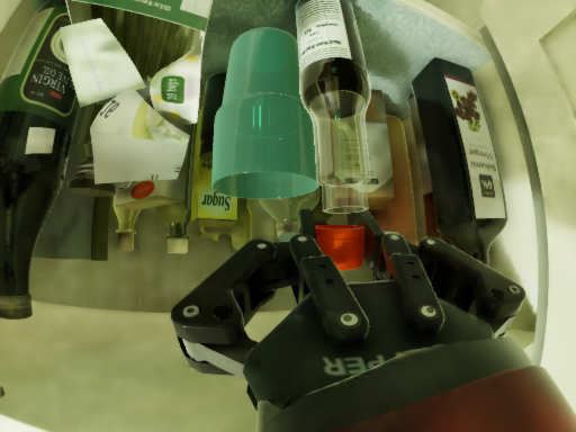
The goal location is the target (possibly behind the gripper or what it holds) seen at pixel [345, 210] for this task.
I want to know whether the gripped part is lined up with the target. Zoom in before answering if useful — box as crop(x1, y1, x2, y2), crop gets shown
crop(250, 170, 370, 290)
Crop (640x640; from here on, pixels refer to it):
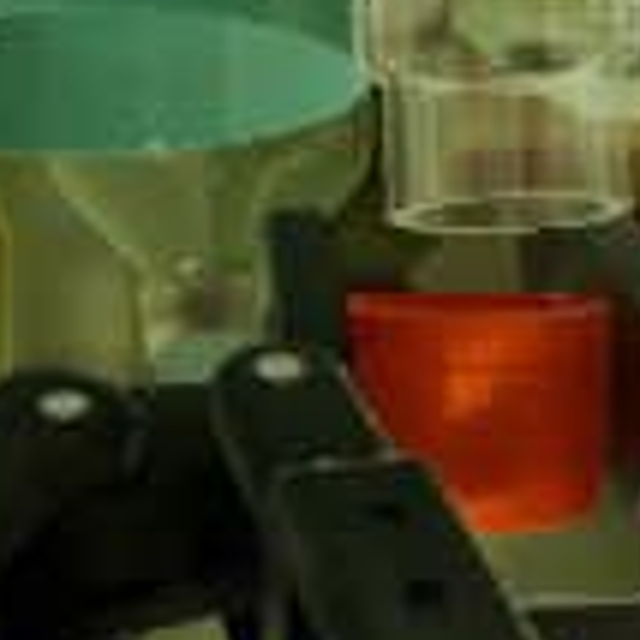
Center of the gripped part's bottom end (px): (465, 301)
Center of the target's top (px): (509, 214)
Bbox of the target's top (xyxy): [388, 192, 629, 232]
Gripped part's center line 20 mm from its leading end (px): (462, 481)
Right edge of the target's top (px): (631, 208)
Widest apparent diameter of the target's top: 241 px
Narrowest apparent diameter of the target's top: 38 px
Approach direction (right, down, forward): [-0.02, -0.99, 0.14]
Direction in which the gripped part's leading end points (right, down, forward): [0.00, -1.00, -0.04]
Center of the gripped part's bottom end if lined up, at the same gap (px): (513, 294)

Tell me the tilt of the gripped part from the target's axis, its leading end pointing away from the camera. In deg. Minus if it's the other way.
-10

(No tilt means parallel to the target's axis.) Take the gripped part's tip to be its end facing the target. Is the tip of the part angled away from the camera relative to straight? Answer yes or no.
no

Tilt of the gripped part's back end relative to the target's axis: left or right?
Left

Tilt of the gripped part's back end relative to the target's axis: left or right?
Left

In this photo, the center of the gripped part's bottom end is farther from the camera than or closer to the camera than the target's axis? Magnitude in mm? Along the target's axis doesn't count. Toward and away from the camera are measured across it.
Unclear from this view: probably between 8.0 mm closer and 10.0 mm farther. I'd look again from closer, or from another side.
